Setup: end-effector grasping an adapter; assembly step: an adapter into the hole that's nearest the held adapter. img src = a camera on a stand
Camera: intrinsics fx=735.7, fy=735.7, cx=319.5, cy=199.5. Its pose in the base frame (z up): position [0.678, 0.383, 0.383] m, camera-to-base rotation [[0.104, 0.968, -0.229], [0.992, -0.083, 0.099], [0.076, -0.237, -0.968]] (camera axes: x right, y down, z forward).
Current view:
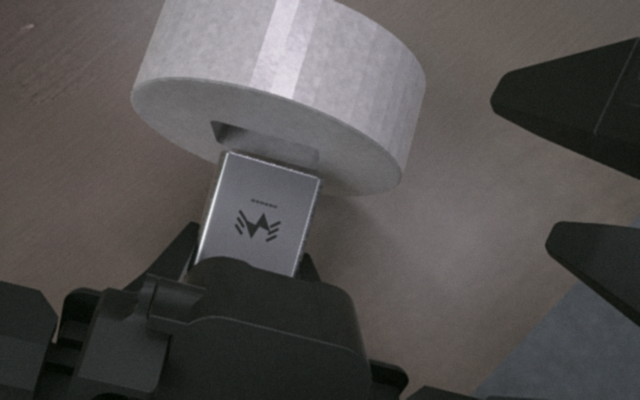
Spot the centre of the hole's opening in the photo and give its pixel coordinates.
[265, 146]
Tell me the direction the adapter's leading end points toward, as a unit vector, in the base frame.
[-0.90, 0.35, 0.24]
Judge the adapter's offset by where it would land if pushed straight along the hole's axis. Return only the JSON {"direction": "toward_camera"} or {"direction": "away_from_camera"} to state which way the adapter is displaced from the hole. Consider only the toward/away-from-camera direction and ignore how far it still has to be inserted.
{"direction": "away_from_camera"}
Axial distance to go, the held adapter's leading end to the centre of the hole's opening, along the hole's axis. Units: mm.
4.9 mm
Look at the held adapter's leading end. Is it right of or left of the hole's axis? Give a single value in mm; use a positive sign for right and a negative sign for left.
4.6
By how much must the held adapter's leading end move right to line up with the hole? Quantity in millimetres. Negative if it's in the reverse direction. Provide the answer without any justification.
-4.6
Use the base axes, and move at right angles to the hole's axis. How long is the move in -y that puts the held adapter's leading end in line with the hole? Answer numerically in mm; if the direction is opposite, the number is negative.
3.8
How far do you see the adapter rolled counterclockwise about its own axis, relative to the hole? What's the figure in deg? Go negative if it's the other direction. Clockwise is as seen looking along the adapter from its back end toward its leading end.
-11.9
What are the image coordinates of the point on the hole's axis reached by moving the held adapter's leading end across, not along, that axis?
[262, 157]
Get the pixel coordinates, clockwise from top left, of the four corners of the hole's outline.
[209, 118], [319, 149], [317, 171], [217, 143]
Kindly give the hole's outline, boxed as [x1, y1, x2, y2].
[209, 118, 319, 171]
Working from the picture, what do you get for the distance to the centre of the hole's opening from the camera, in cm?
29.8 cm
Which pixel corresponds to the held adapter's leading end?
[271, 164]
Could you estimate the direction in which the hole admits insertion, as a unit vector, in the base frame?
[-0.93, 0.37, 0.00]
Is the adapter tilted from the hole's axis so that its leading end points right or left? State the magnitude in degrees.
Left, 1.3°
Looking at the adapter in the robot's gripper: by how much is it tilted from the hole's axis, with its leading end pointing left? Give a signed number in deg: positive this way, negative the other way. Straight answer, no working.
1.3
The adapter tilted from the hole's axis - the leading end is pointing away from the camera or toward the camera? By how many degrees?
Toward, 13.8°
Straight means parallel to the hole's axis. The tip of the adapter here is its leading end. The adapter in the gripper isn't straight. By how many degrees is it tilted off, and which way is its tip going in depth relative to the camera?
13.8°, tip toward the camera
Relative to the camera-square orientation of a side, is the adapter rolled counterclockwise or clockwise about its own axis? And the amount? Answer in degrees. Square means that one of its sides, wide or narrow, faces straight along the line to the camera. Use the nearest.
Clockwise, 5.2°
